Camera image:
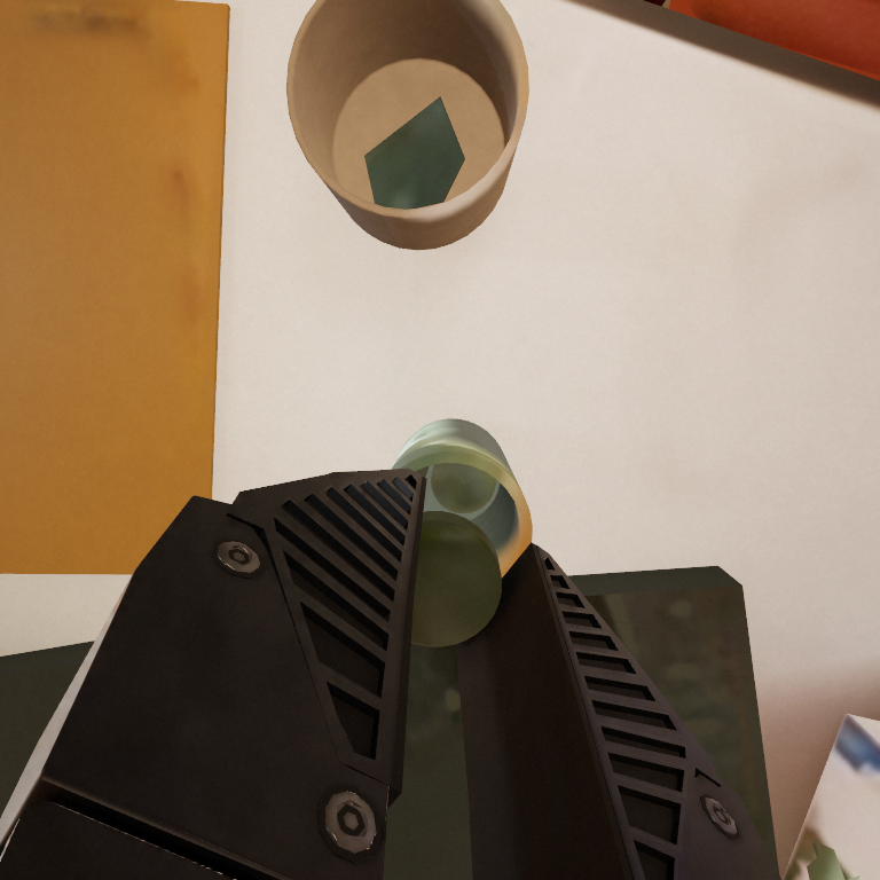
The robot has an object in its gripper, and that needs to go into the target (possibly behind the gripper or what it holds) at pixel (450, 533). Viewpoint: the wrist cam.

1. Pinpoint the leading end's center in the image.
[435, 571]
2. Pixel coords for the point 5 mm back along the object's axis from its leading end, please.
[434, 582]
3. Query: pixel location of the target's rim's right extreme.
[522, 537]
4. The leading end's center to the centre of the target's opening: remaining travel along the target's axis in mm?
16 mm
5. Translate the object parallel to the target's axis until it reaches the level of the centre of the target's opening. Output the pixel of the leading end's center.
[437, 545]
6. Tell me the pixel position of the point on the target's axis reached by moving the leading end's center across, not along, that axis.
[449, 558]
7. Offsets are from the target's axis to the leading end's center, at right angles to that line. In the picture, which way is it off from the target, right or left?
left
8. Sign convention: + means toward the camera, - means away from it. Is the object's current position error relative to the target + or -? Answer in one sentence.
The error is -.
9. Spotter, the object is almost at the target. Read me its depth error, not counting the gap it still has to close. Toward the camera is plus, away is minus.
-3 mm
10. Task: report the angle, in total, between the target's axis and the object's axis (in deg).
2
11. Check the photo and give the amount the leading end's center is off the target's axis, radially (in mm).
4
